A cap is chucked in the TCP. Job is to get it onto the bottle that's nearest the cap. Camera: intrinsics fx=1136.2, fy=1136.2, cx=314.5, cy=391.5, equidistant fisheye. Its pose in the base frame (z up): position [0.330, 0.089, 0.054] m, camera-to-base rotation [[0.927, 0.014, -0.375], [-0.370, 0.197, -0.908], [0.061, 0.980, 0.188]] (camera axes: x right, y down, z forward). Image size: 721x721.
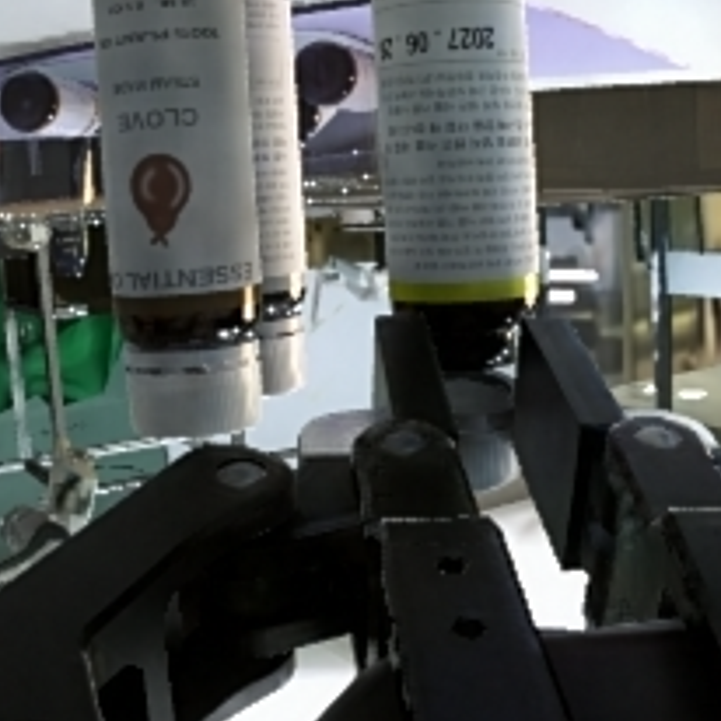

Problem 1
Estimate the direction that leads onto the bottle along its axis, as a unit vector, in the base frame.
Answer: [0.00, 0.00, -1.00]
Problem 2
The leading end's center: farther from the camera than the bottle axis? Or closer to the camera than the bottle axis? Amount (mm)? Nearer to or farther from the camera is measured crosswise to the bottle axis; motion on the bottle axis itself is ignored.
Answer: Can't tell exactly from this view: probably between 12.0 mm closer and 2.0 mm farther. A closer look or another angle would help.
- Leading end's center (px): (460,387)
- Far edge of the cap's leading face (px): (461,363)
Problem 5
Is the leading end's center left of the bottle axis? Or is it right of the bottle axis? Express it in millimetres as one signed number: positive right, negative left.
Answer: -1.1
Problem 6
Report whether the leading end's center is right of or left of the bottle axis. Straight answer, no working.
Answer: Left
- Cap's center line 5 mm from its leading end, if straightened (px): (461,418)
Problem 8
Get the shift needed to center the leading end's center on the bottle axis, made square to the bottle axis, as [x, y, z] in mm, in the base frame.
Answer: [0.8, -1.3, 0.0]
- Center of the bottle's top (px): (466,362)
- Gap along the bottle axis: 3.8 mm
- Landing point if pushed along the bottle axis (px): (459,363)
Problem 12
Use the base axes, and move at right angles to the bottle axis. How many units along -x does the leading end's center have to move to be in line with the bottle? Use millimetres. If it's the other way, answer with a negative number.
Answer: -0.8
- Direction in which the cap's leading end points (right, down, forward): [0.01, -0.93, -0.38]
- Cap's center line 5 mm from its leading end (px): (458,416)
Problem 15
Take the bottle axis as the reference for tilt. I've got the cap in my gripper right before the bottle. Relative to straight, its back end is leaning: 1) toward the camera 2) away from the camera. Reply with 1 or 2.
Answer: 2
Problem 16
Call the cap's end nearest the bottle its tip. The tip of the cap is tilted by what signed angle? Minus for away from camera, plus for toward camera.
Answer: +11°
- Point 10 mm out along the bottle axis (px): (468,423)
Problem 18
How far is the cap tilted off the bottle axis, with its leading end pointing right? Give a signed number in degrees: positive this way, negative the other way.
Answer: +5
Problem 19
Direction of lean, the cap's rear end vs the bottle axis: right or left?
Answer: Left
